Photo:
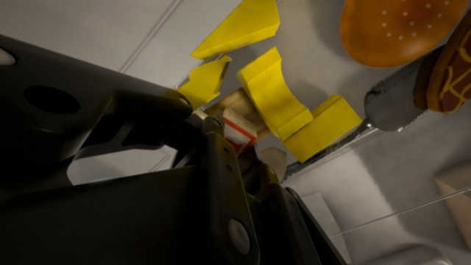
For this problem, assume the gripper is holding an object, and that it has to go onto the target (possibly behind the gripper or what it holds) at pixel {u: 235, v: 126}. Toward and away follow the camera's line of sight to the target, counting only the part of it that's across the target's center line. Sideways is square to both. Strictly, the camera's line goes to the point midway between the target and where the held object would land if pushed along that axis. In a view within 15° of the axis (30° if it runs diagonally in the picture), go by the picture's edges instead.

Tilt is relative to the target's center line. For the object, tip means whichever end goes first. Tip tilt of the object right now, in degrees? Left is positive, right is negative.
+4°
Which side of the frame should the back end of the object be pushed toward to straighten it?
Left
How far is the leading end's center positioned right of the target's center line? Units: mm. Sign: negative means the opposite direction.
-2.3
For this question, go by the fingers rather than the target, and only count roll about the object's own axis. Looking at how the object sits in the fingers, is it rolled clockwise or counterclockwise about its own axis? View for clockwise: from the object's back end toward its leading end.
counterclockwise
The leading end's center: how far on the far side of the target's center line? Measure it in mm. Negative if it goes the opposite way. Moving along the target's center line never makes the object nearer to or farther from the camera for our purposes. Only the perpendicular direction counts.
2.6
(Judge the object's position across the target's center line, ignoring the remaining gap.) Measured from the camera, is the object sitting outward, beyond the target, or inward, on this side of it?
Outward
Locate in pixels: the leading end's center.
(232,128)
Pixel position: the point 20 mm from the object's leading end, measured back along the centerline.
(230,137)
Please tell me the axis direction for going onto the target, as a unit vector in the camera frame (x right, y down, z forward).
[0.12, -0.36, 0.93]
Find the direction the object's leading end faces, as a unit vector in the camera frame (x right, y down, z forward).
[0.05, -0.36, 0.93]
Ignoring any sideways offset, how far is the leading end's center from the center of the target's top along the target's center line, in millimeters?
Hard to tell at this size: roughly 0 to 12 mm. A closer look would help.
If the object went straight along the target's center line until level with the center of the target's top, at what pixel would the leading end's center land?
(232,127)
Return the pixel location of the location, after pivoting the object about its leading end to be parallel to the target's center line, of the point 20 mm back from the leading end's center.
(228,137)
